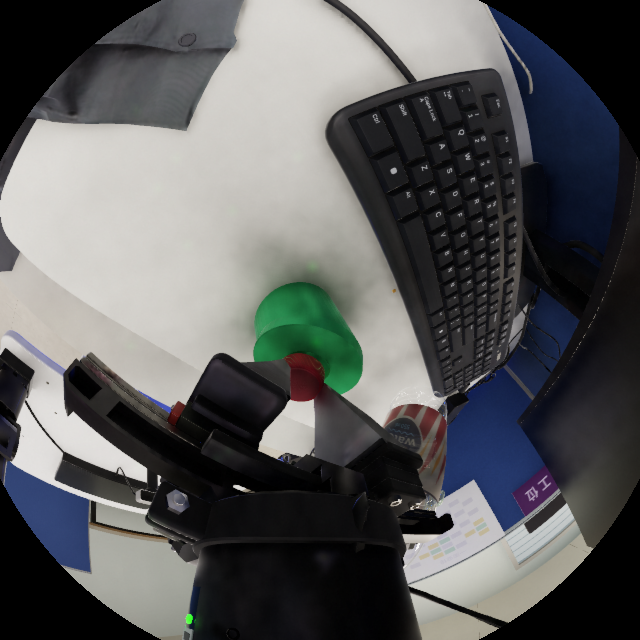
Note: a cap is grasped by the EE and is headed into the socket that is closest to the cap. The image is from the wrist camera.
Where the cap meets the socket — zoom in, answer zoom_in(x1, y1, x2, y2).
zoom_in(250, 300, 350, 400)
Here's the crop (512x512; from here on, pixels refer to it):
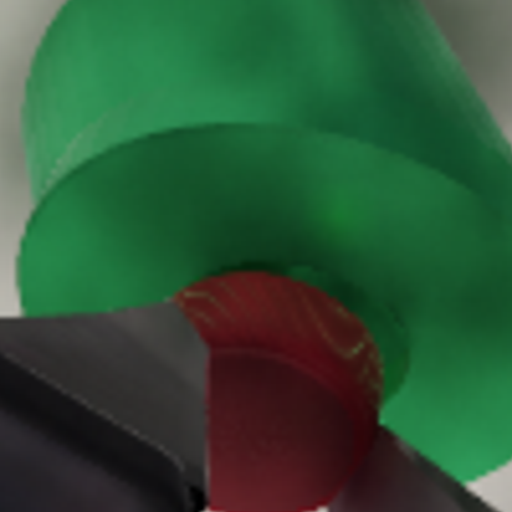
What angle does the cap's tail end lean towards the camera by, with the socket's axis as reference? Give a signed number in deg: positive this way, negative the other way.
13
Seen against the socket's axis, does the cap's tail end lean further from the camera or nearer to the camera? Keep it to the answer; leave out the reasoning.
nearer
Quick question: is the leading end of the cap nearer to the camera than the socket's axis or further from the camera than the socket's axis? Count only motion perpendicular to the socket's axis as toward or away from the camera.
nearer
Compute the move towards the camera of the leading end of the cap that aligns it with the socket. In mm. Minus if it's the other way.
-9.1
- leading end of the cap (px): (260, 374)
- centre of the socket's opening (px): (288, 347)
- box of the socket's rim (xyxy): [169, 262, 410, 421]
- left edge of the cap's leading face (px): (139, 346)
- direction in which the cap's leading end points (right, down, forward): [0.06, -0.45, 0.89]
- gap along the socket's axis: 12.6 mm
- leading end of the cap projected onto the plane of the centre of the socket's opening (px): (279, 300)
